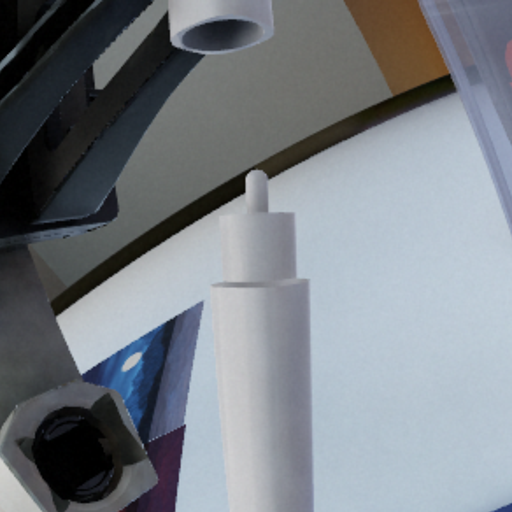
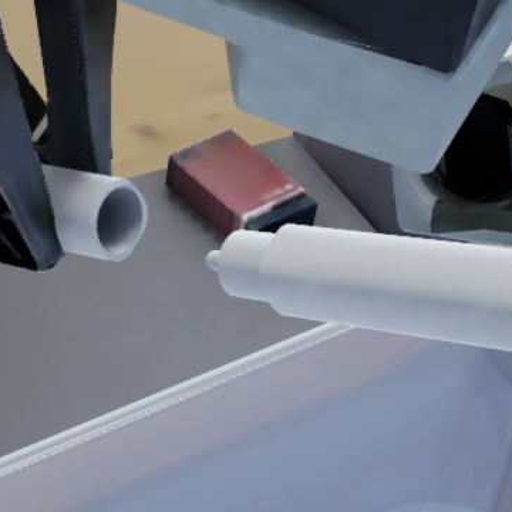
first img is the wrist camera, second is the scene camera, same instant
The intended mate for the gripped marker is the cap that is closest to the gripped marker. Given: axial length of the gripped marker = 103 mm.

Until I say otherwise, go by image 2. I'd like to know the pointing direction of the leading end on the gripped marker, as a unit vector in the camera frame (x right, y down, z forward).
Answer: [-0.73, -0.12, 0.67]
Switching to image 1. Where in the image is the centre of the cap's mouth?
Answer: (222, 36)
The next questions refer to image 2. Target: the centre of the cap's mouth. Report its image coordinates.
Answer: (119, 220)
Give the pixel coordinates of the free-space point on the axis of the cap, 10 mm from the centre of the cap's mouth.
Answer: (165, 229)
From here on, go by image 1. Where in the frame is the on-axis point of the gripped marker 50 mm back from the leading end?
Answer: (271, 497)
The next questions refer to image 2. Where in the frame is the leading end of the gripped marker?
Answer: (208, 259)
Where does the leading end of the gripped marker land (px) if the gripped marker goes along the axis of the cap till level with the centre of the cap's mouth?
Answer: (114, 239)
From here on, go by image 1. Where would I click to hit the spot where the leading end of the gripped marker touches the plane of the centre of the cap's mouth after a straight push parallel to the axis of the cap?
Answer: (243, 38)
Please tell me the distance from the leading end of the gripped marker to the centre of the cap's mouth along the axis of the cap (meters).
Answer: 0.0200 m
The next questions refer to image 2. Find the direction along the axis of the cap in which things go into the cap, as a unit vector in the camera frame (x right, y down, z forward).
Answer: [-0.74, -0.18, 0.65]
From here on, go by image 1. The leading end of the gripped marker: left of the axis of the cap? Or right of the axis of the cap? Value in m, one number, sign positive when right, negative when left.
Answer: +0.0027
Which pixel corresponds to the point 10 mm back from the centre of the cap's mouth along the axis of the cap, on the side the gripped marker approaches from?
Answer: (228, 100)
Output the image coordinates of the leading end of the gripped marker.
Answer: (256, 169)
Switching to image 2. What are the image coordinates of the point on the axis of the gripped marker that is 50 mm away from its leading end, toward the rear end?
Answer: (486, 296)
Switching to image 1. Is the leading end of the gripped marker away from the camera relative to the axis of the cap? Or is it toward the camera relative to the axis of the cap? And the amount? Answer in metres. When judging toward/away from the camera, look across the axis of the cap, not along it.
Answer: away, 0.0017 m
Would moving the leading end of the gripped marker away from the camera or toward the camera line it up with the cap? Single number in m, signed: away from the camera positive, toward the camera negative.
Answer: -0.0017
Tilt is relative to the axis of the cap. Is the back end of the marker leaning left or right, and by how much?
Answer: Left, 4°
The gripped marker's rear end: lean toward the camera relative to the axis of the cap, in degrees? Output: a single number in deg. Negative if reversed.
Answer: 0
